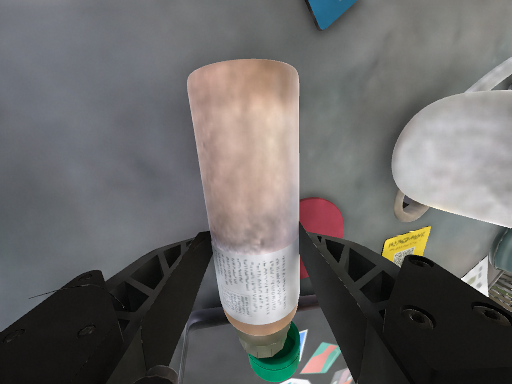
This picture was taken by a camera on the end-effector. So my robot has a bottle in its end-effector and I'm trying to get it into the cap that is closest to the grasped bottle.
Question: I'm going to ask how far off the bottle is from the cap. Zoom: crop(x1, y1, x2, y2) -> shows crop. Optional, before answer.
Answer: crop(120, 104, 400, 384)
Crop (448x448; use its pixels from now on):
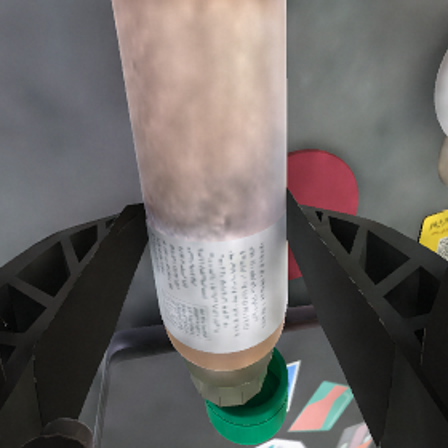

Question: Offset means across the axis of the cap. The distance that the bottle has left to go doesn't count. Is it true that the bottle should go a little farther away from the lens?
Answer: Yes

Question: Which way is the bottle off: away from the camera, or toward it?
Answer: toward

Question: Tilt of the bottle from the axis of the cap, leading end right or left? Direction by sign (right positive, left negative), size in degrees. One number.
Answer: -0.2

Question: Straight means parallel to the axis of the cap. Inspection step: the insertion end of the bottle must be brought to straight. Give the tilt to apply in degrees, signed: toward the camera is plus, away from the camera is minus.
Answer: 3.6°

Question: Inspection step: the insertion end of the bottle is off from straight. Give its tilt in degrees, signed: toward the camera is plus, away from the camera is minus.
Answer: -3.6°

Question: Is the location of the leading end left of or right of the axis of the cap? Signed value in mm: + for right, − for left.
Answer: -7.1

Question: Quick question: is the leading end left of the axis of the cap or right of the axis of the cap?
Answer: Left

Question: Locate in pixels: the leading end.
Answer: (228, 364)

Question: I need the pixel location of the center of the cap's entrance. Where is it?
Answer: (244, 370)

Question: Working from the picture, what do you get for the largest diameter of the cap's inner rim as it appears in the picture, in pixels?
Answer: 73 px

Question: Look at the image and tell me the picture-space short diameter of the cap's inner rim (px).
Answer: 68 px

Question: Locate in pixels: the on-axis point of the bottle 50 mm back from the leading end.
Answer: (221, 274)

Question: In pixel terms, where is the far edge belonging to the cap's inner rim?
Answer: (241, 339)

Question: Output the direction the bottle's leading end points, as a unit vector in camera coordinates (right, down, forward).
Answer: [0.07, 0.95, 0.29]

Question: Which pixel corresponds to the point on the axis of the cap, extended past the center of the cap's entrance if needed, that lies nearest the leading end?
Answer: (243, 358)

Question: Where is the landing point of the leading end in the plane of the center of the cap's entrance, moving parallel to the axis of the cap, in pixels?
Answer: (229, 376)
